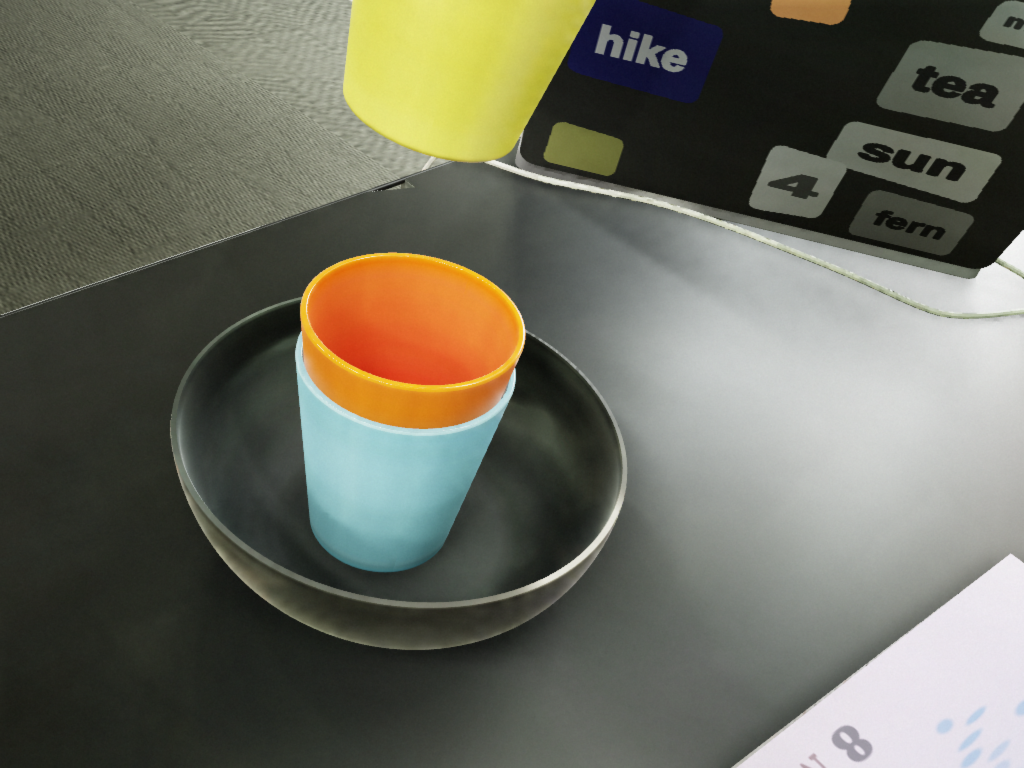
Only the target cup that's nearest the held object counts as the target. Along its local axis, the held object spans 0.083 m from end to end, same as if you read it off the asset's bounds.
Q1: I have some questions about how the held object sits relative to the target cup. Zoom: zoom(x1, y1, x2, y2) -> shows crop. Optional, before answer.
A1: zoom(200, 0, 720, 520)
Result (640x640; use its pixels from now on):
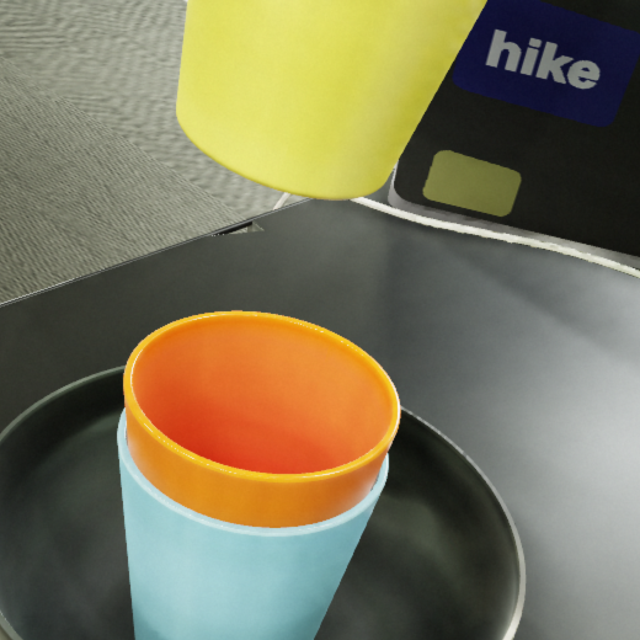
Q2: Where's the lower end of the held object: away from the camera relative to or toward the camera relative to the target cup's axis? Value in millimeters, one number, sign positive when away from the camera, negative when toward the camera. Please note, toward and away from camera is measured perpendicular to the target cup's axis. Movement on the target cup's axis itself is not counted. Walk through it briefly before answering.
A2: Bottom at [282, 144], target cup at [265, 388]
Gap along the axis ≈ 71.7 mm
Pushed straight in, it lands at [244, 376]
Its miss has a component of 9.1 px away from the camera
Scale that way ≈ 2.08 px/mm
Offset = 9.1 / 2.08 = 4.4 mm
Final answer: 4.4
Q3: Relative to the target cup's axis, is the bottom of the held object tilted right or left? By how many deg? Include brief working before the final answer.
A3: Bottom at [282, 144]
30 mm back along its center line: [318, 32]
If it were straight, that would be at [300, 30]
The difference has a component of 17.4 px right
At about 4.24 px/mm, that's 17.4 / 4.24 = 4.1 mm
Its back end leans asin(4.1 / 30) = 8° that way, so its bottom points left
Final answer: left, 8°
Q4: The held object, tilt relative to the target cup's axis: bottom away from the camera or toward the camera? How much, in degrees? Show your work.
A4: If it were straight, the held object would be seen about 64° from end-on
It's seen about 66° from end-on
Its back end leans 66 - 64 = 2° away from the camera, so its bottom points toward the camera
Final answer: toward, 2°
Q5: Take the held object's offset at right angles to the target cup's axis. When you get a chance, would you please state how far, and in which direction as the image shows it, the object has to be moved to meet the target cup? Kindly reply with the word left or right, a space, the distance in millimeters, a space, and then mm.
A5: right 6.3 mm
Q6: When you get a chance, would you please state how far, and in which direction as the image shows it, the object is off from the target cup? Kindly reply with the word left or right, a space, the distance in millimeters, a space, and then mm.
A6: left 6.3 mm
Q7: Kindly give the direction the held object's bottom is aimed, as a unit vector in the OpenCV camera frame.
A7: [-0.33, 0.76, 0.57]
